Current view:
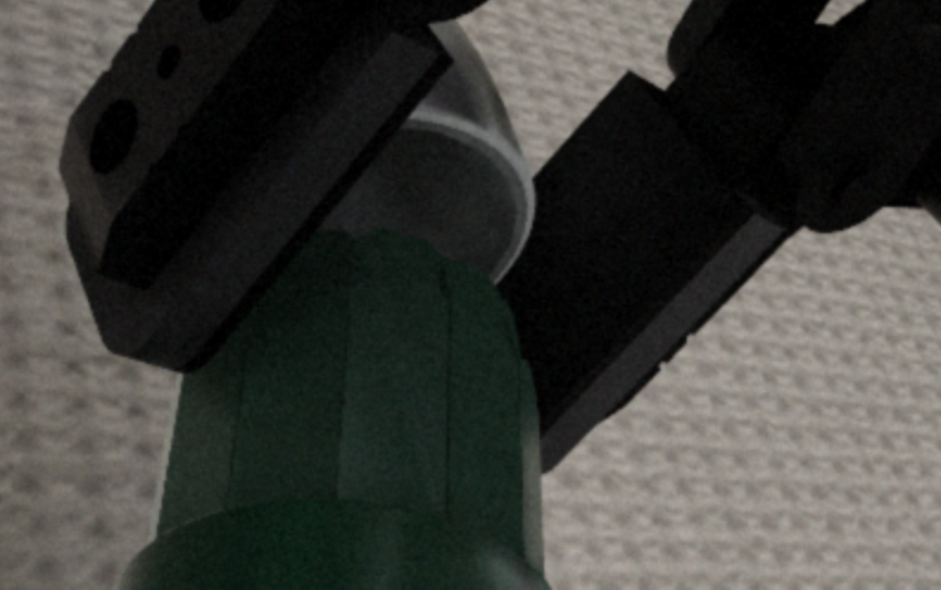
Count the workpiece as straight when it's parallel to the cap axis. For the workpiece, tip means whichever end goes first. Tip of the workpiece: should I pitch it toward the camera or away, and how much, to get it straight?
Toward, 9°

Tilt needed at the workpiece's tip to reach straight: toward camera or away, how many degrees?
Toward, 9°

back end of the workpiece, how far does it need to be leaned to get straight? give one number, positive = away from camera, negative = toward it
+9°

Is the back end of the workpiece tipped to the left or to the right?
left

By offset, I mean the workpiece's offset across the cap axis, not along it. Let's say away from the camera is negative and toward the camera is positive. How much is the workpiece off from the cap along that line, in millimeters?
-3 mm

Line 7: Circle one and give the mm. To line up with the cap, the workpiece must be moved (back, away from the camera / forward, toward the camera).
Forward, toward the camera, 3 mm

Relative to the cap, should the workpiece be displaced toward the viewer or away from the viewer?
Toward the viewer
